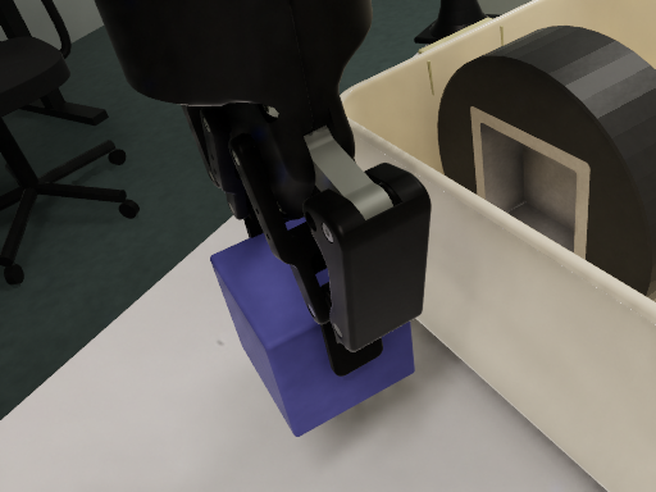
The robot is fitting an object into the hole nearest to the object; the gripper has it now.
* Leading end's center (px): (374, 285)
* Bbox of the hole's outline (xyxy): [479, 121, 577, 280]
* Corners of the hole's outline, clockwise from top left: (479, 121), (577, 171), (572, 280), (486, 221)
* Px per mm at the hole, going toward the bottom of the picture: 2.2
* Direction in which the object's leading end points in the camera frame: [0.87, -0.41, 0.27]
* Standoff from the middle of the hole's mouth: 84 mm
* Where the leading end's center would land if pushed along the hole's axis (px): (524, 202)
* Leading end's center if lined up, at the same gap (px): (374, 283)

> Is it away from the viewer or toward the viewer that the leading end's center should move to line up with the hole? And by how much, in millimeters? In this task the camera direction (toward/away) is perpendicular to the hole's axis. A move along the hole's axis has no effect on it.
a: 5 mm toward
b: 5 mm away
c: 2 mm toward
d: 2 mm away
c

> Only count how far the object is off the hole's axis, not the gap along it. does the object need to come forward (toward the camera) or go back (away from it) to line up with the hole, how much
forward, 2 mm

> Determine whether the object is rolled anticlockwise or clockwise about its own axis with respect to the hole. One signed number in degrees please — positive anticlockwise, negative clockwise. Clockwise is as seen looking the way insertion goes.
-4

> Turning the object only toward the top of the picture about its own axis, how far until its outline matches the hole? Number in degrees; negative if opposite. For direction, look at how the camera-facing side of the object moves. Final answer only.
4
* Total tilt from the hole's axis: 2°
